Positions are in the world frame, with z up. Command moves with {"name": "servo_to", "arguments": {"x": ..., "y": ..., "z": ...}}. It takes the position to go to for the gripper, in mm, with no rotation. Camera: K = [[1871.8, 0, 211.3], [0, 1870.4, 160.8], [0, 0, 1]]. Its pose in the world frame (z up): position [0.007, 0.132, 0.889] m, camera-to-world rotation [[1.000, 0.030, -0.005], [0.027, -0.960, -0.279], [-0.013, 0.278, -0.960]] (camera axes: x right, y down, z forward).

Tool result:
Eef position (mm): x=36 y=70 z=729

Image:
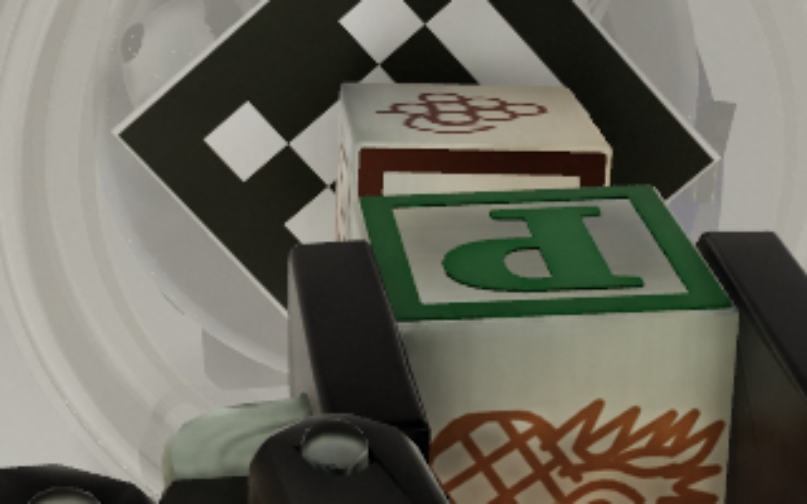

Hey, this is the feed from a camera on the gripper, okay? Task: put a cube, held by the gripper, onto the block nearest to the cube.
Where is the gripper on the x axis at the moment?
36
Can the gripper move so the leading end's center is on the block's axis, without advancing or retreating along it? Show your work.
Now at x=36 y=70 z=729
Move by x=2 y=-5 z=0
x: 36 + 2 = 38
y: 70 - 5 = 65
z: 729 + 0 = 729
=> {"name": "servo_to", "arguments": {"x": 38, "y": 65, "z": 729}}
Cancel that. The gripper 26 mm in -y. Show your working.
Now at x=36 y=70 z=729
Move by x=0 y=-26 z=0
x: 36 + 0 = 36
y: 70 - 26 = 44
z: 729 + 0 = 729
=> {"name": "servo_to", "arguments": {"x": 36, "y": 44, "z": 729}}
